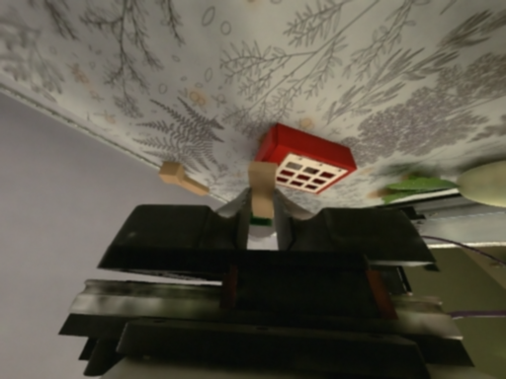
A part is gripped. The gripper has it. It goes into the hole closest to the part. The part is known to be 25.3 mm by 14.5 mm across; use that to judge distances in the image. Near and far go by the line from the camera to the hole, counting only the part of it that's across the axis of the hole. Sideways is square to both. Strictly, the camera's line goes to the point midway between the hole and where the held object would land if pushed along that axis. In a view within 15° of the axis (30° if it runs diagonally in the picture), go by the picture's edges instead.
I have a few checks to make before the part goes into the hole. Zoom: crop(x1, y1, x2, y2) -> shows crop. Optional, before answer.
crop(200, 140, 310, 250)
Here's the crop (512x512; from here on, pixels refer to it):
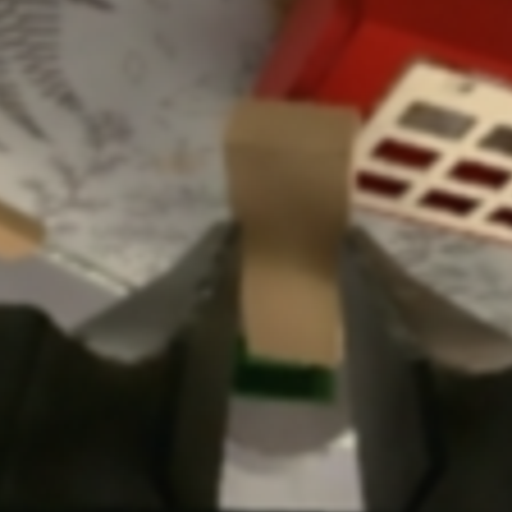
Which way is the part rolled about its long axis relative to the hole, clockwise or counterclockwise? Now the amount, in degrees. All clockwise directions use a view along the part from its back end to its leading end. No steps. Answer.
10° clockwise
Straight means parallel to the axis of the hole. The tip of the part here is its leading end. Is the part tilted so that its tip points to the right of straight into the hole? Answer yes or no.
yes
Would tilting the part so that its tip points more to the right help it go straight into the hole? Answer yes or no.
no
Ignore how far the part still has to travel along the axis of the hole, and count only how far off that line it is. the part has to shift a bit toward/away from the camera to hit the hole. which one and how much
away, 5 mm
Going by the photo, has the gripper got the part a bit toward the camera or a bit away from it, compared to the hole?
A bit toward the camera, 5 mm.
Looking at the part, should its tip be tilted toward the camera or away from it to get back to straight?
away
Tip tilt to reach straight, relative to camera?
9° away from the camera.
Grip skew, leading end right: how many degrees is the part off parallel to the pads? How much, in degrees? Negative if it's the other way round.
1
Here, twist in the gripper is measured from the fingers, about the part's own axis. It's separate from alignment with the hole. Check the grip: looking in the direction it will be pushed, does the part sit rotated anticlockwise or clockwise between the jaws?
It sits rotated clockwise between the jaws.
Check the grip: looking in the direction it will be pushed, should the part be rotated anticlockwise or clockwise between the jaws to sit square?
It should be rotated anticlockwise between the jaws.
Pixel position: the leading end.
x=296, y=339
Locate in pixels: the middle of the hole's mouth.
x=281, y=366
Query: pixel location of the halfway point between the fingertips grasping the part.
x=291, y=210
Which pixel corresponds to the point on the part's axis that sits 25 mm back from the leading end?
x=295, y=283
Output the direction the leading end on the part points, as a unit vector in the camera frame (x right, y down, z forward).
[0.07, 0.67, 0.74]
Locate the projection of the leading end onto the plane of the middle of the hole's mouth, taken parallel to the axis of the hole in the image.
x=280, y=380
